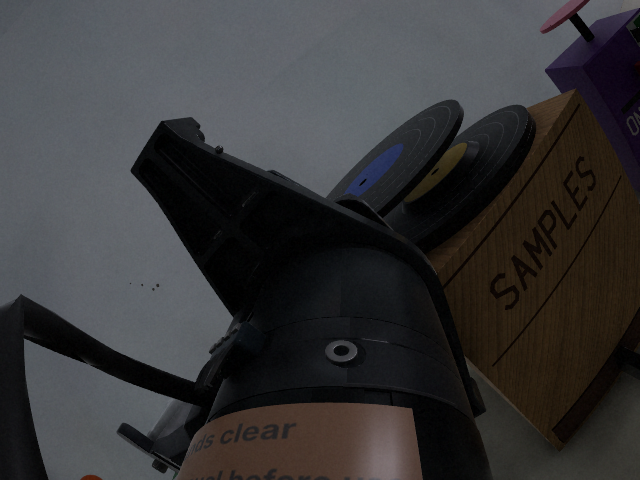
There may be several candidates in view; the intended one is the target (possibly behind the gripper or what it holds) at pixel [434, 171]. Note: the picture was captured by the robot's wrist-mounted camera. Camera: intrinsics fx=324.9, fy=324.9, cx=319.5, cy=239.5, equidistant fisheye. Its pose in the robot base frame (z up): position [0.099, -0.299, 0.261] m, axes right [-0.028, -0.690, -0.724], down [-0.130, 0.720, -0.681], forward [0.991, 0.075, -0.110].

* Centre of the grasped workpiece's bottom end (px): (375,177)
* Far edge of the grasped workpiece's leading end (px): (366,160)
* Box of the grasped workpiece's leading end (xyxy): [299, 103, 463, 261]
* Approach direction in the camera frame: [0.72, 0.68, 0.11]
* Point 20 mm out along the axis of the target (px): (414,150)
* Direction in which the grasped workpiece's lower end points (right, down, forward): [0.72, 0.66, 0.23]
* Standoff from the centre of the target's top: 25.4 mm
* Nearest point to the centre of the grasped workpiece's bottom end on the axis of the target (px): (408,144)
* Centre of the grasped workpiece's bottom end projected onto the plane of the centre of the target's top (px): (401,203)

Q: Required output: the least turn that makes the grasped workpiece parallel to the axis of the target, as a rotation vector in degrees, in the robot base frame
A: [0, 7, 0]

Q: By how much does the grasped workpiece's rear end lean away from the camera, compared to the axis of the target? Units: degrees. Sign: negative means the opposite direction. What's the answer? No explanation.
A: -6.8

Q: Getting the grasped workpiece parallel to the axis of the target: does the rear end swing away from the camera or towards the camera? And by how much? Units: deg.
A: 6.8° away

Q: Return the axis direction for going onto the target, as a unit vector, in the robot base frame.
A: [0.00, 0.00, -1.00]

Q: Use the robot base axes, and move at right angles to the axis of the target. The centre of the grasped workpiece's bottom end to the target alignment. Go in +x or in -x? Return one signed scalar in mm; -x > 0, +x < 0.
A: 10.2

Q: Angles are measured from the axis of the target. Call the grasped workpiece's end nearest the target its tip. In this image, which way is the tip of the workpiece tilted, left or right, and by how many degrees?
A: Left, 1.8 degrees

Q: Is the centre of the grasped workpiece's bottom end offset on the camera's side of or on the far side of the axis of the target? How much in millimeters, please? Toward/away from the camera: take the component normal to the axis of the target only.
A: Unclear from this view: probably between 8.0 mm to the camera's side and 5.0 mm to the far side. A closer look or another angle would help.

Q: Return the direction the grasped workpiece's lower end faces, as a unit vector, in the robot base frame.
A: [0.12, 0.00, -0.99]
